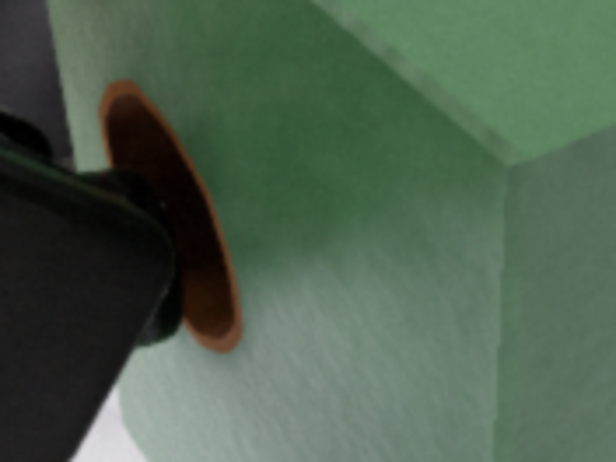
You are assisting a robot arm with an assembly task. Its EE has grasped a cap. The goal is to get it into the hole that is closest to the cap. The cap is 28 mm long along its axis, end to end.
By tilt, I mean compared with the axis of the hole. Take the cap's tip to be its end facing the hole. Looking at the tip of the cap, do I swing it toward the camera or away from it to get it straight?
Toward
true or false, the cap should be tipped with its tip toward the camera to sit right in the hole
true
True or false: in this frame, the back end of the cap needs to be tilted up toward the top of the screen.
False
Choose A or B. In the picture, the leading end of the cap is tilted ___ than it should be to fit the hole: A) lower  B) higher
A
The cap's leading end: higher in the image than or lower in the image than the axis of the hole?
Lower
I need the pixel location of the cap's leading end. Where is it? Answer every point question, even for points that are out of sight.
(148, 252)
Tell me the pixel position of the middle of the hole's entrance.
(167, 218)
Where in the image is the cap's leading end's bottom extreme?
(171, 340)
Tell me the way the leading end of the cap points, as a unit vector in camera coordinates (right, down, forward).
[0.95, -0.22, 0.23]
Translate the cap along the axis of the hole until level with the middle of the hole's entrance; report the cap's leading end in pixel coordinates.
(171, 242)
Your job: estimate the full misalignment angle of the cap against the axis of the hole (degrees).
10.6°
